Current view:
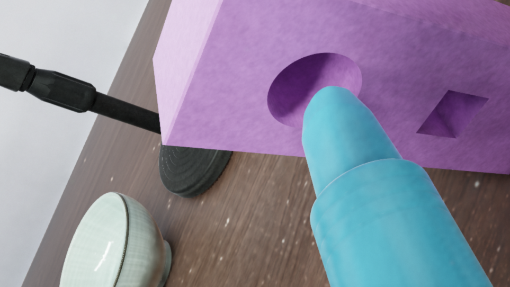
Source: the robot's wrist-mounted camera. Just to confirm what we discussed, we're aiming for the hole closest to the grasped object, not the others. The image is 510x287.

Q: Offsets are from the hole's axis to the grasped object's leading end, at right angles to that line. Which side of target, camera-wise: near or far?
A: Near.

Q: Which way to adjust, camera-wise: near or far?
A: Far.

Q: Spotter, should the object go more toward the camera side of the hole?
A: No
